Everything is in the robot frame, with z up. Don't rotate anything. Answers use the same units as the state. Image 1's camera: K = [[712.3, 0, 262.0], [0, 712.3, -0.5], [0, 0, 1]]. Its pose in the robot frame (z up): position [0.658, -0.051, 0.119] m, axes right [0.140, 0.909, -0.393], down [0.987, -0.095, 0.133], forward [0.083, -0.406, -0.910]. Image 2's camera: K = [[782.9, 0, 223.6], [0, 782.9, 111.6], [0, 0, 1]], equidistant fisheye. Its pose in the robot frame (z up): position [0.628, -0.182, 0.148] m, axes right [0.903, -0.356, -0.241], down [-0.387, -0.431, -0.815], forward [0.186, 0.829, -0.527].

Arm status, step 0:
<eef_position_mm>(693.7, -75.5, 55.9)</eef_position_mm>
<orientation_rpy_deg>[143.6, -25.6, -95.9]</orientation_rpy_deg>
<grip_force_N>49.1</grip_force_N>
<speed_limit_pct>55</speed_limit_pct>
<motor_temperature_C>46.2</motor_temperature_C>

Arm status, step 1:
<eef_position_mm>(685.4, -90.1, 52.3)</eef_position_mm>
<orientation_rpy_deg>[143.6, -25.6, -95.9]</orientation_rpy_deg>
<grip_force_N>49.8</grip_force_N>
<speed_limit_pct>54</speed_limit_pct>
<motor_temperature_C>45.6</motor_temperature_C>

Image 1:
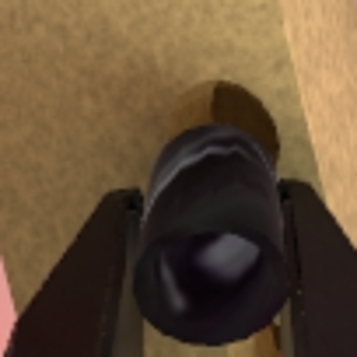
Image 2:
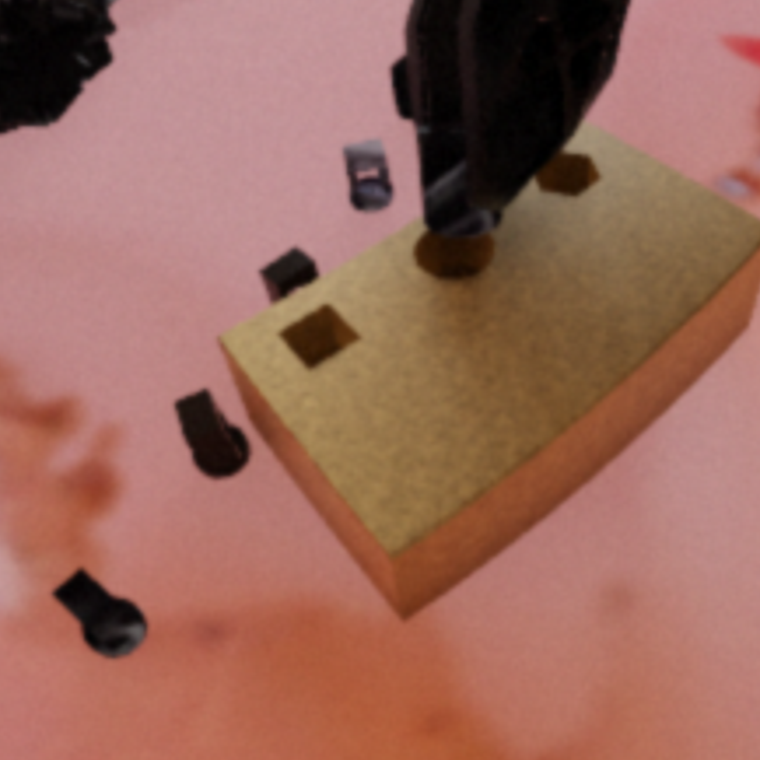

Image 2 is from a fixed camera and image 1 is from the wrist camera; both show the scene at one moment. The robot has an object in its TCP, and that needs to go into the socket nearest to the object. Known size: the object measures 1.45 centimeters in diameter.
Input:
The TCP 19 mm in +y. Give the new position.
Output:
(685.4, -71.1, 52.3)
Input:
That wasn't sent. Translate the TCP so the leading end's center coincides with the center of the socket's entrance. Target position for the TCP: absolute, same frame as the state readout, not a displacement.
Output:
(683.1, -90.0, 49.6)
